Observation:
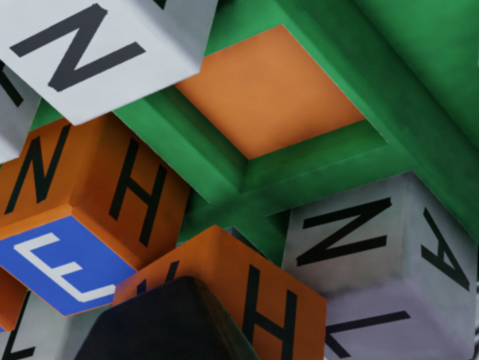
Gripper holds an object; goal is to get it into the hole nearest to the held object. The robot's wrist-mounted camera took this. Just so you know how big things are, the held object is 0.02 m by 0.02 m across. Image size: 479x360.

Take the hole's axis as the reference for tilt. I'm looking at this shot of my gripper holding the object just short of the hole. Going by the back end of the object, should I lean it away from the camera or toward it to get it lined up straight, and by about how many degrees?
Away from the camera, 4°
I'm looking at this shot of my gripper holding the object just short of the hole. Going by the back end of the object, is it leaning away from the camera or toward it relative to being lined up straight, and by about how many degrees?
Toward the camera, 4°
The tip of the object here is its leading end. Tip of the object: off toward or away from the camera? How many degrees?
Away, 4°
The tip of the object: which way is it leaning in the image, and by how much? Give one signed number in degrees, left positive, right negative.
3°
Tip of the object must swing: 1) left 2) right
2
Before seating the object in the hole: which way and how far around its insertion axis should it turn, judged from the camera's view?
clockwise 11°
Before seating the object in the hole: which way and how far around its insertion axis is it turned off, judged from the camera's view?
counterclockwise 11°
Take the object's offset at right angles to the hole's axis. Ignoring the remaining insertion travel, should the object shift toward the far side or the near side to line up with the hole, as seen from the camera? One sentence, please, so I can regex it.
It should shift toward the near side.
